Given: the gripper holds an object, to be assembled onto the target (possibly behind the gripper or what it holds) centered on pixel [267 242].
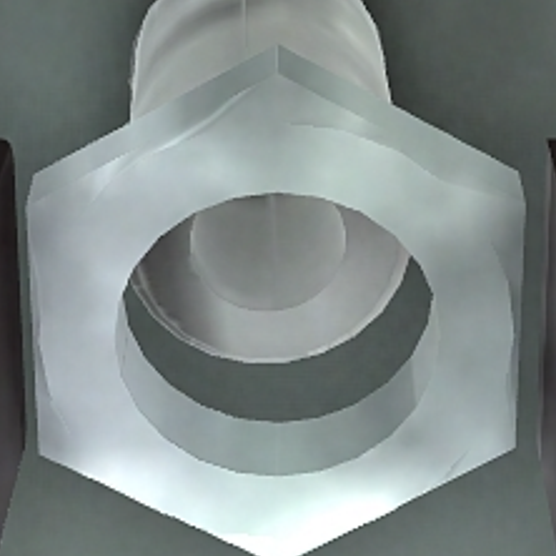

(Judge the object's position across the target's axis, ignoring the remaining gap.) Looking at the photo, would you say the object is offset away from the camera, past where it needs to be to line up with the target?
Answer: Yes
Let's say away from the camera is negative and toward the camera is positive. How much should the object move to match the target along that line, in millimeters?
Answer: +1.0 mm
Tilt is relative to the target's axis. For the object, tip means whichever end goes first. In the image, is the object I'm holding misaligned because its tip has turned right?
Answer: Yes
